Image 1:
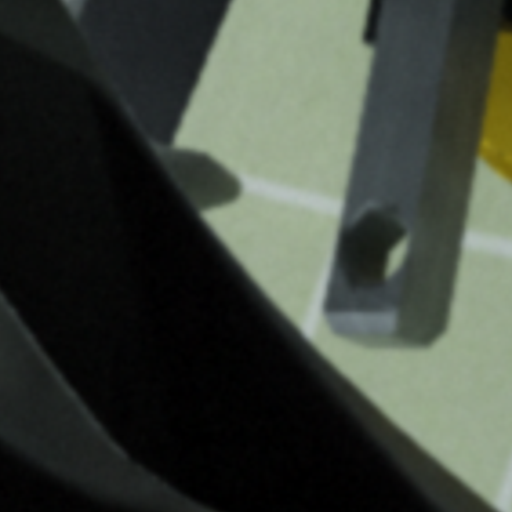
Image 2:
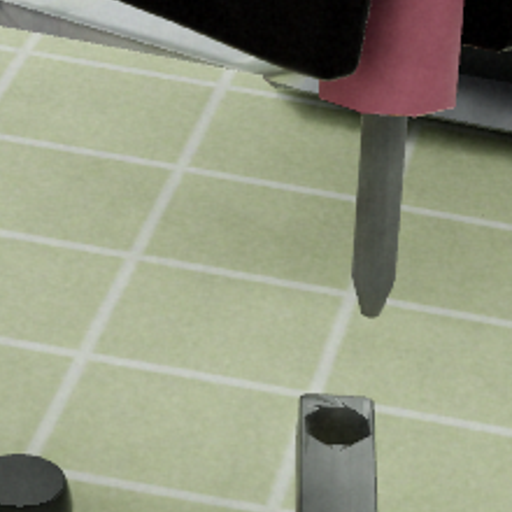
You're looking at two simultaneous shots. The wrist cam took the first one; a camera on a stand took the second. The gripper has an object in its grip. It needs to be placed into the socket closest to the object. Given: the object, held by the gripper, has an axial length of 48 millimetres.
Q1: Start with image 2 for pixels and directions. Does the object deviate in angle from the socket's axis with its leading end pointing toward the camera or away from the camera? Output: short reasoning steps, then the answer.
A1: Leading end at (370, 316)
30 mm back along its center line: (388, 61)
If it were straight, that would be at (395, 83)
The difference has a component of 26.7 px away from the camera
At about 4.25 px/mm, that's 26.7 / 4.25 = 6.3 mm
Its tail end leans asin(6.3 / 30) = 12° that way, so its leading end points toward the camera
Answer: Toward

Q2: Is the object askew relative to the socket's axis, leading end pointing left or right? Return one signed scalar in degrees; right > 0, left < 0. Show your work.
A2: Leading end at (370, 316)
30 mm back along its center line: (388, 61)
If it were straight, that would be at (395, 83)
The difference has a component of 8.6 px left
At about 9.18 px/mm, that's 8.6 / 9.18 = 0.9 mm
Its tail end leans asin(0.9 / 30) = 2° that way, so its leading end points right
Answer: 2
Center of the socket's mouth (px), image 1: (372, 245)
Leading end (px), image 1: (234, 189)
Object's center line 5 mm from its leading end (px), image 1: (193, 182)
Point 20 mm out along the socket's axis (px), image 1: (223, 175)
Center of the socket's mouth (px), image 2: (337, 425)
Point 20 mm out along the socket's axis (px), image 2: (351, 282)
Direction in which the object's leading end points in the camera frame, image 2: [-0.09, 0.91, 0.40]
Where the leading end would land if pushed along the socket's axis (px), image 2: (358, 428)
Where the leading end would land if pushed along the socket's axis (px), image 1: (350, 243)
